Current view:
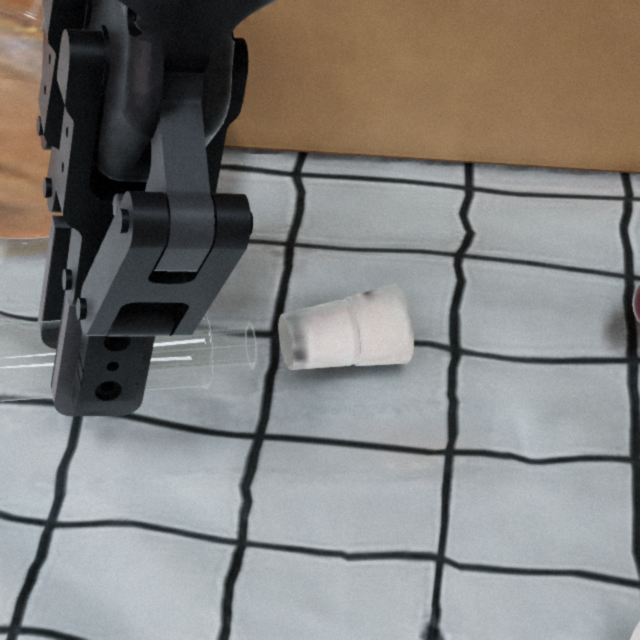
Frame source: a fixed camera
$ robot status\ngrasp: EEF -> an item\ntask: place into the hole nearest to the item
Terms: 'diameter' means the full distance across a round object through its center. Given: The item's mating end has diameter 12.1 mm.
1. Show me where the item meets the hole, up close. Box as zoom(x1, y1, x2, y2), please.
zoom(140, 290, 310, 460)
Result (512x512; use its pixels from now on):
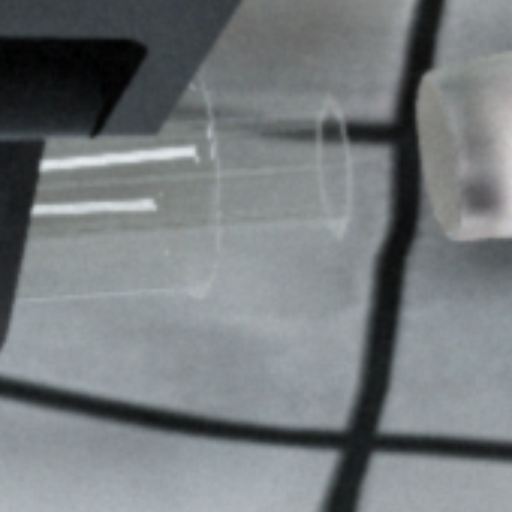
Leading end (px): [334, 166]
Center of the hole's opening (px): [437, 156]
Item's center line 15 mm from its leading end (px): [162, 178]
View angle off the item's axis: 77°
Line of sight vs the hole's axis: 78°
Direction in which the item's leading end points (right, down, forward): [0.96, -0.07, 0.26]
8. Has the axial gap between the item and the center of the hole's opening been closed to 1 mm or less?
No
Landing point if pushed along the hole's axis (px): [447, 148]
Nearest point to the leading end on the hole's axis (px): [325, 174]
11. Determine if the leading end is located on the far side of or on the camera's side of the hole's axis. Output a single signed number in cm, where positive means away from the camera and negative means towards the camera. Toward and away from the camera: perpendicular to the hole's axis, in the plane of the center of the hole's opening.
-0.42
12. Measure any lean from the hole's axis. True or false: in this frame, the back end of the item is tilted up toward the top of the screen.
True
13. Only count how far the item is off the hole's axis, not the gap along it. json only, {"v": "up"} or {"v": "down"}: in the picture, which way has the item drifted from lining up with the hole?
{"v": "up"}
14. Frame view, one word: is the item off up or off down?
up
